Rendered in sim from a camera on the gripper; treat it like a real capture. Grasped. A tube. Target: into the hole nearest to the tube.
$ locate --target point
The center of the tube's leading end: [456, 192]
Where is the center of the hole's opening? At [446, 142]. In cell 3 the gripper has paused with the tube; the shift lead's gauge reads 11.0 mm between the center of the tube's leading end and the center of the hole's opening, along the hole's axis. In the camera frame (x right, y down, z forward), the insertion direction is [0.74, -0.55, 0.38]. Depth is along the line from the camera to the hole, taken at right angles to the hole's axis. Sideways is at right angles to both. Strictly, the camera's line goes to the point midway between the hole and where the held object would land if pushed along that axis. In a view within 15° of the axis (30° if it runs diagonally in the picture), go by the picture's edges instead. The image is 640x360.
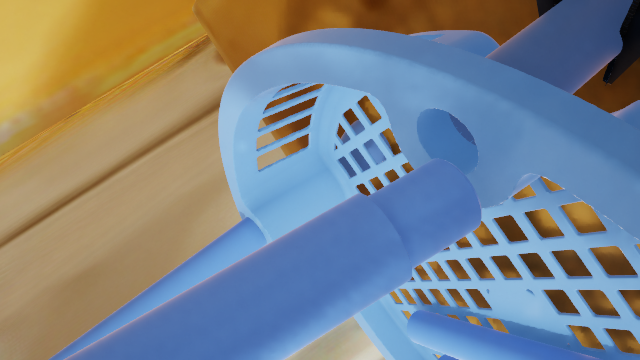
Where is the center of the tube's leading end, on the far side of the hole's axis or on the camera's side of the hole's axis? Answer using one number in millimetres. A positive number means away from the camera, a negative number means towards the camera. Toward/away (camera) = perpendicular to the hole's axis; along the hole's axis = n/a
-6.0
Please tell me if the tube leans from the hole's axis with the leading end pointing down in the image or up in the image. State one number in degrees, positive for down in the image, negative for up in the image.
+9
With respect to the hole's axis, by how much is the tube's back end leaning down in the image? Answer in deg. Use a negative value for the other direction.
-9
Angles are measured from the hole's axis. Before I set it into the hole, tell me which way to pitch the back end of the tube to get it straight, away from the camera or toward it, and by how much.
Toward the camera by 7°
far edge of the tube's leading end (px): [442, 202]
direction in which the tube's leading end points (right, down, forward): [0.85, -0.47, 0.24]
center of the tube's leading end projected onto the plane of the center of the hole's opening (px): [487, 165]
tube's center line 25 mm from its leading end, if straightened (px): [377, 260]
